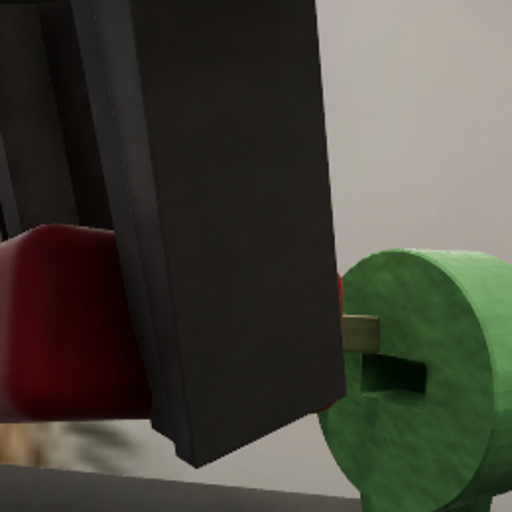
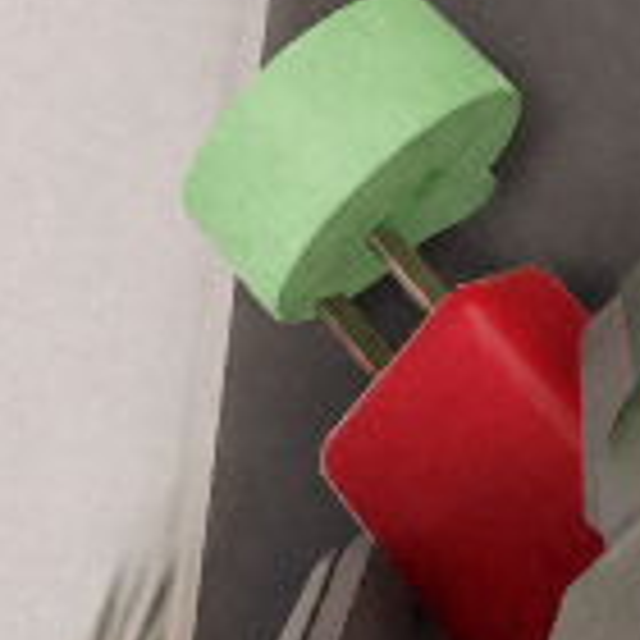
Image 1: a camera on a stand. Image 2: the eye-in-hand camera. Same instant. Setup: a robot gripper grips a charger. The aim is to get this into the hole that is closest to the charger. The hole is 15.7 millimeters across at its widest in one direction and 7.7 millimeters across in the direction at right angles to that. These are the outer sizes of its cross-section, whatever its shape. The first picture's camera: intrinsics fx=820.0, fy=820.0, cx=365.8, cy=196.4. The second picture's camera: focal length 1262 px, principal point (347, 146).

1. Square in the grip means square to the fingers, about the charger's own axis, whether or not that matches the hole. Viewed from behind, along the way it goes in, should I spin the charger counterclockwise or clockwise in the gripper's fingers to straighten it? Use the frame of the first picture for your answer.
clockwise
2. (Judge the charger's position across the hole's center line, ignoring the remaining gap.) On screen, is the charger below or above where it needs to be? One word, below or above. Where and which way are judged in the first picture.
above
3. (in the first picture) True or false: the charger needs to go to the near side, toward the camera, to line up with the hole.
True
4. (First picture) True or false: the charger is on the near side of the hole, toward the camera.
False
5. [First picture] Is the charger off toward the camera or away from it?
away
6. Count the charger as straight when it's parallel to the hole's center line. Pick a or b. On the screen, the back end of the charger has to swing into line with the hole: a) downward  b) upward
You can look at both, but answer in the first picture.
a
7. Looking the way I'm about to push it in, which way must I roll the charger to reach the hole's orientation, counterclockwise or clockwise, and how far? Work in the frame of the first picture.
Clockwise, 10°.
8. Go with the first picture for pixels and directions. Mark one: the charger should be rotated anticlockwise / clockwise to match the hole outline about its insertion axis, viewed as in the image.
clockwise
